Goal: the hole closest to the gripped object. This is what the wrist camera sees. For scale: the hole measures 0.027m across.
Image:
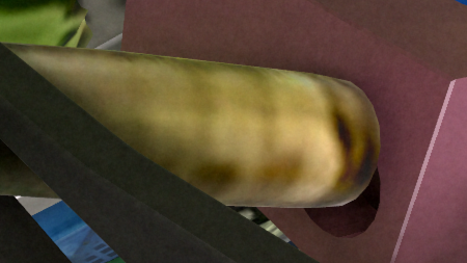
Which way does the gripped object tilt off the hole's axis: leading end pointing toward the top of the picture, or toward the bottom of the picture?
Down
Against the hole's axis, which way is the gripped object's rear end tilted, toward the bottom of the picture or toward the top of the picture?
Up
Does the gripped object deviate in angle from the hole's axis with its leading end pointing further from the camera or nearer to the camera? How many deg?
Further, 3 degrees
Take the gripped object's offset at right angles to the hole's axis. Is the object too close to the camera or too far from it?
Too close
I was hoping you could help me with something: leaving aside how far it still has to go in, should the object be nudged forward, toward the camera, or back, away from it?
back
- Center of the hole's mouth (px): (331, 173)
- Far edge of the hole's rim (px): (291, 180)
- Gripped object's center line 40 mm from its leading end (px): (163, 129)
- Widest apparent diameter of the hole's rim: 131 px
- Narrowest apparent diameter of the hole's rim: 85 px
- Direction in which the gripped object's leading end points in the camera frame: [0.92, 0.09, 0.39]
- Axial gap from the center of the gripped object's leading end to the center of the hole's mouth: 4.8 mm
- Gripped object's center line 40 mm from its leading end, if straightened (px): (163, 177)
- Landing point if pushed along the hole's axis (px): (358, 138)
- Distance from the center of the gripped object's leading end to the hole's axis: 11.9 mm
